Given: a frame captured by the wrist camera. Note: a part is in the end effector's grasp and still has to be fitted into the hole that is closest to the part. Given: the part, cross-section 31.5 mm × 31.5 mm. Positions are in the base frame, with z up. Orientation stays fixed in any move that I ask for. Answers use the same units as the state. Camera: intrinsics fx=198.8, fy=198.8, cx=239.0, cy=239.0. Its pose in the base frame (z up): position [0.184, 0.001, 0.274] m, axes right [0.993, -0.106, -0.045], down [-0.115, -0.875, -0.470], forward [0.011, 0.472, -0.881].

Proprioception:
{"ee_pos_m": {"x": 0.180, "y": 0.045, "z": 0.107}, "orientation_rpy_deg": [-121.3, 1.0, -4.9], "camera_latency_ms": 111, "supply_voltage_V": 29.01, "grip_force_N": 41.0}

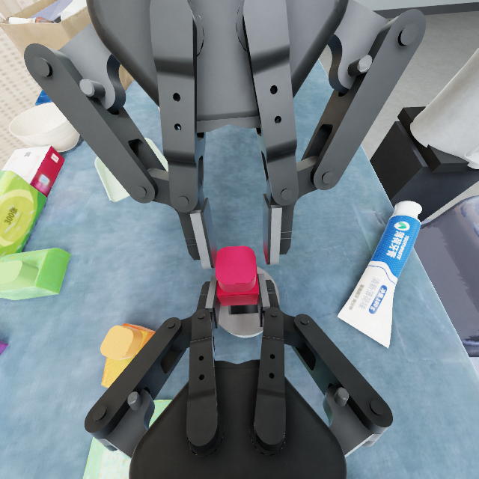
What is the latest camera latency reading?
111 ms
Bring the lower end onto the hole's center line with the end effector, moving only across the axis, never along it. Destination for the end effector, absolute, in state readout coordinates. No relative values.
{"x": 0.184, "y": 0.043, "z": 0.107}
